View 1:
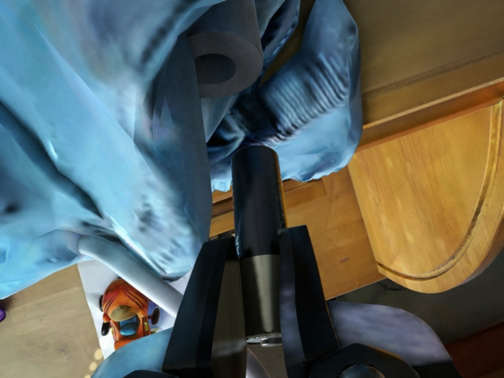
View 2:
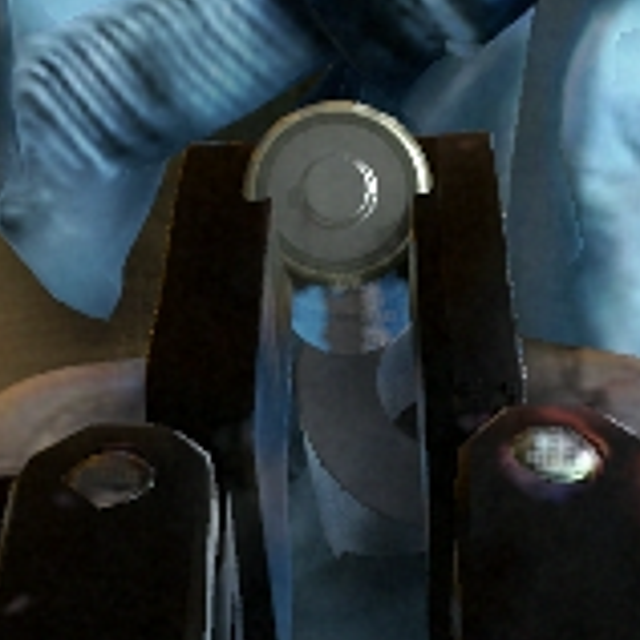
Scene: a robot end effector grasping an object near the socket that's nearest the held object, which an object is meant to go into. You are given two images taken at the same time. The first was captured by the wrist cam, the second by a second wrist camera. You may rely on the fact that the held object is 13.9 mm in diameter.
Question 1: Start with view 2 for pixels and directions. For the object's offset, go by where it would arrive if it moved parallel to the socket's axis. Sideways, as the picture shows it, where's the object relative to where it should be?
Too far left
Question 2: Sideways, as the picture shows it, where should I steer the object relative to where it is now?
Further right
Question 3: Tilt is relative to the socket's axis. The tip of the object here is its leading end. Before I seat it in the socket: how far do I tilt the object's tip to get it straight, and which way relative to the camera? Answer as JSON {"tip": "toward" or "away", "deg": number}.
{"tip": "toward", "deg": 14}
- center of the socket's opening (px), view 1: (212, 70)
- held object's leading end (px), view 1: (254, 157)
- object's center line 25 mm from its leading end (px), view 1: (262, 238)
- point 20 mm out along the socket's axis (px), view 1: (217, 125)
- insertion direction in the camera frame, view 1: [-0.12, -0.95, 0.28]
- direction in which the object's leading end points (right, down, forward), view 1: [-0.08, -0.86, 0.50]
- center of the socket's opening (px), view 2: (449, 379)
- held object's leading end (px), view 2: (348, 282)
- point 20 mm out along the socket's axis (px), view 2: (451, 316)
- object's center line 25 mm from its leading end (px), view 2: (343, 242)
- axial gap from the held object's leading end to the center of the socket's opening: 33 mm
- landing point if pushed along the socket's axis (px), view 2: (359, 391)
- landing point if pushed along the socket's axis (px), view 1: (241, 62)
